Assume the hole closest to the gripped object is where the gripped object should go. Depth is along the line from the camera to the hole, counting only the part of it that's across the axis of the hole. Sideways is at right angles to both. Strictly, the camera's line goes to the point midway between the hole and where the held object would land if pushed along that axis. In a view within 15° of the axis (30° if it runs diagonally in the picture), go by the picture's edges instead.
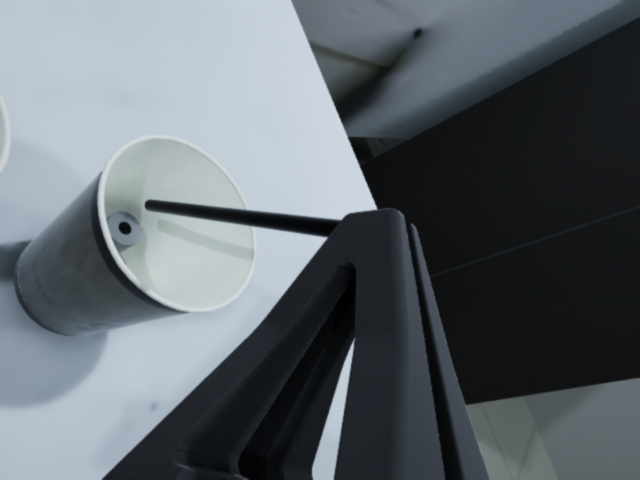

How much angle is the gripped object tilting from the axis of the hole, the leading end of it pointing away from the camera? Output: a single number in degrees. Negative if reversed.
22

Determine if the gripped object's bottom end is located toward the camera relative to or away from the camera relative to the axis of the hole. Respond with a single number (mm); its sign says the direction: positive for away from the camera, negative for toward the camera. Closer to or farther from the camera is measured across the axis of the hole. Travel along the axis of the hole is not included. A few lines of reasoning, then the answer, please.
Leading end at (150, 205), hole at (125, 228)
Gap along the axis ≈ 28.9 mm
Pushed straight in, it lands at (113, 230)
Its miss has a component of 10.6 px toward the camera
Scale that way ≈ 1.91 px/mm
Offset = 10.6 / 1.91 = 5.5 mm
=> -5.5

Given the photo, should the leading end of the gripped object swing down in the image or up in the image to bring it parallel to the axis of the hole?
down
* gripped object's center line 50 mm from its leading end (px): (217, 213)
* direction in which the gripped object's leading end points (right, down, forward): [-0.69, -0.11, 0.71]
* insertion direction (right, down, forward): [-0.76, 0.34, 0.56]
